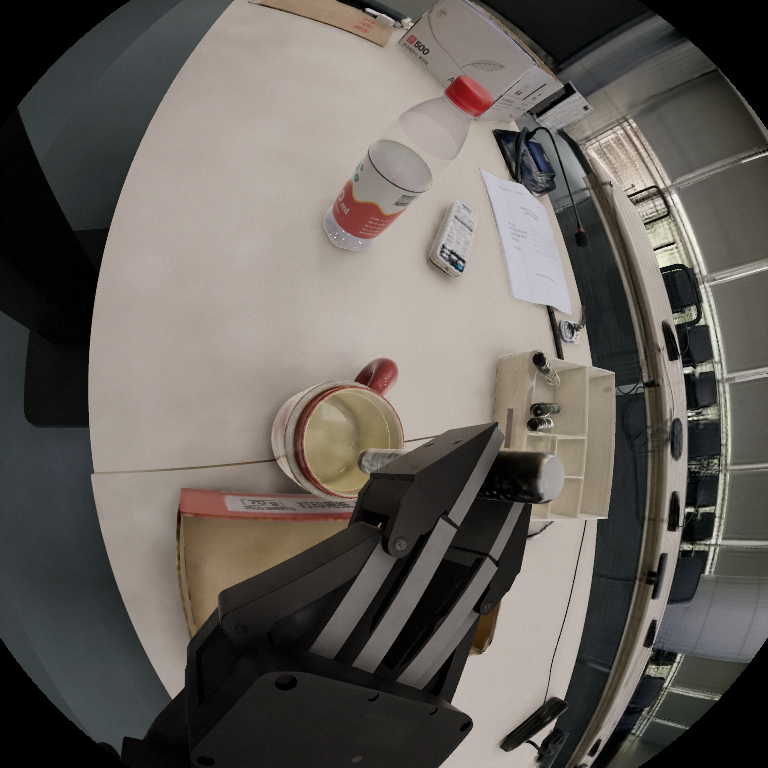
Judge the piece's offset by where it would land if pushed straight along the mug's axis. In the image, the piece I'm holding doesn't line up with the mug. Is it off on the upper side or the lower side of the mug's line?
lower
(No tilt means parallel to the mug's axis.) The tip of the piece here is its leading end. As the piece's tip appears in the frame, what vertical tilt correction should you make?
Tip tilted up
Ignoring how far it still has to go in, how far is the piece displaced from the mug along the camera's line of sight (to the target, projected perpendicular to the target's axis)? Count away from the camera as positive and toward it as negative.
+7.2 mm
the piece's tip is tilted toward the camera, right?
no
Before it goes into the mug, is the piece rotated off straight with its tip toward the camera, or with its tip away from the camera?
It's rotated with its tip away from the camera.
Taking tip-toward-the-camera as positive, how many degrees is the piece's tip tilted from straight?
-3 degrees
